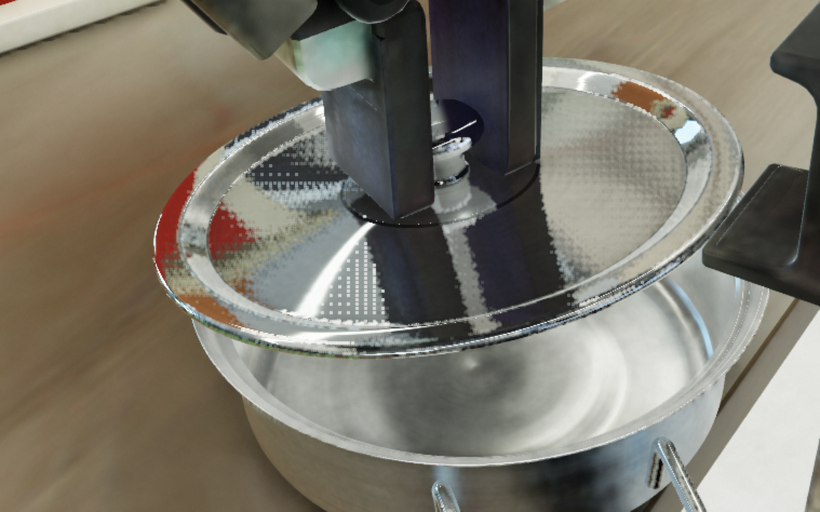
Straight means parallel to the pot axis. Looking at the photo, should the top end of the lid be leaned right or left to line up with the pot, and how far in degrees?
Right, 6.0°
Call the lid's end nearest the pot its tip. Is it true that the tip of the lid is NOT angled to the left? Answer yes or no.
yes
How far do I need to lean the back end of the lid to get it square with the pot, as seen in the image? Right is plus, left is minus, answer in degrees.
6.0°
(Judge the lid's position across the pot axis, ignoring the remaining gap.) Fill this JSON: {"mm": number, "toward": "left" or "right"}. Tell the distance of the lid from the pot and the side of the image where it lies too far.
{"mm": 4.8, "toward": "left"}
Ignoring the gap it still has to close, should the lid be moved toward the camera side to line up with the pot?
Yes
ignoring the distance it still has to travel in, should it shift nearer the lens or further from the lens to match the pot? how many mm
nearer the lens, 2.1 mm
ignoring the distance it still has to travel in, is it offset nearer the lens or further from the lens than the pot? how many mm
further from the lens, 2.1 mm
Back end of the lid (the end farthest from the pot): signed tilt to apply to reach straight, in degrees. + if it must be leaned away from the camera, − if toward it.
-8.3°
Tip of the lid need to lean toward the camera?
No
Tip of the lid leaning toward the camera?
Yes
